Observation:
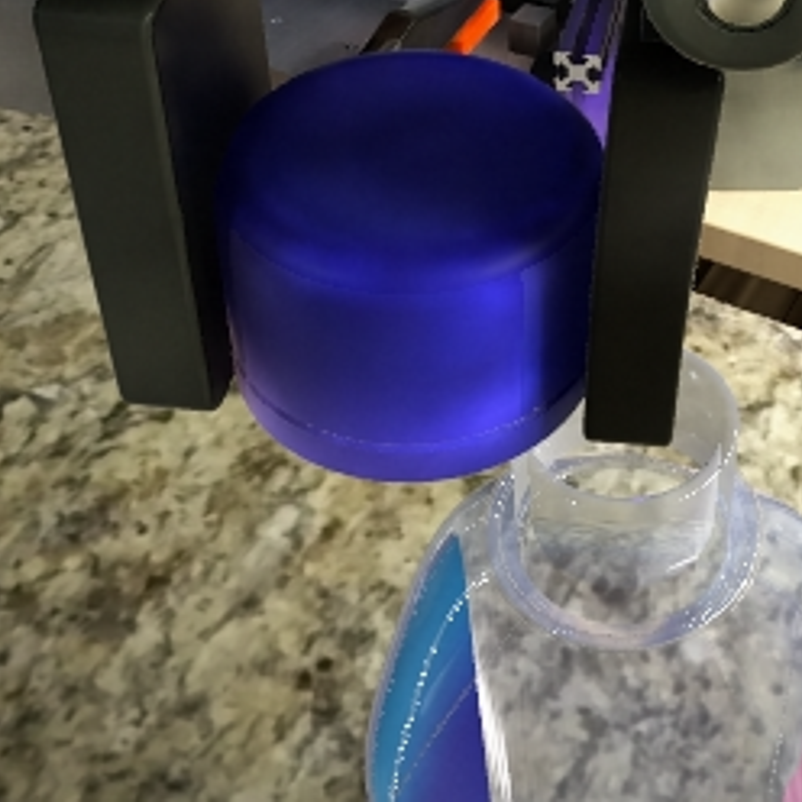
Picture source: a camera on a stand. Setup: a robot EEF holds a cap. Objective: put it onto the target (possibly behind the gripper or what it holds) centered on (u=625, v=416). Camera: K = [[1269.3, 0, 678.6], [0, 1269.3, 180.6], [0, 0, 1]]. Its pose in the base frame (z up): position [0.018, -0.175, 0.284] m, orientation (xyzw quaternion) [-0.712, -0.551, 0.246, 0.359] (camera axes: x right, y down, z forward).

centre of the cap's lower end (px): (422, 339)
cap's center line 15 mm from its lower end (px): (417, 208)
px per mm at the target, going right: 9.1
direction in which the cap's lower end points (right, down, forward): [-0.10, 0.77, 0.63]
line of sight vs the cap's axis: 43.5 degrees
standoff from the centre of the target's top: 26.9 mm
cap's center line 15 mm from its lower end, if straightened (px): (406, 206)
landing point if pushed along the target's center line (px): (443, 529)
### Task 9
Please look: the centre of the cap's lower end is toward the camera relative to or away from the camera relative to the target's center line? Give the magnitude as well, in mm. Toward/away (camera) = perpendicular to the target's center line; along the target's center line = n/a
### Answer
13.2 mm toward
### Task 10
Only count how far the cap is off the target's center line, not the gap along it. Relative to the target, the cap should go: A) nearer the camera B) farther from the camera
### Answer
B
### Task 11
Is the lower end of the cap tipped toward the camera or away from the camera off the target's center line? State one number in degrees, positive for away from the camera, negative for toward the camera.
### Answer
1.1
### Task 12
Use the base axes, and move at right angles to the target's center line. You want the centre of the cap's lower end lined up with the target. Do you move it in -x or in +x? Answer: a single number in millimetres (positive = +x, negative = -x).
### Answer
-9.9
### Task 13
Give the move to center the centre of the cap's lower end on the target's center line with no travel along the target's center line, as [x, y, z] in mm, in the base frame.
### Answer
[-9.9, 21.1, 0.0]
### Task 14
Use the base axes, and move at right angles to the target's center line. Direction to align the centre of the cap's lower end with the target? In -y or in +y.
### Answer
+y
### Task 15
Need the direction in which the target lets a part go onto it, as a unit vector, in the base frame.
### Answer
[0.00, 0.00, -1.00]
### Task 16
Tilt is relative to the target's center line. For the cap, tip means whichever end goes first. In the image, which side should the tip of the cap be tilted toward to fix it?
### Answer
Right
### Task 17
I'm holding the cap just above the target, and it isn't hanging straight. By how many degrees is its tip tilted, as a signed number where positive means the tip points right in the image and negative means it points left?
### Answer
-3.3°
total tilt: 3.5 degrees
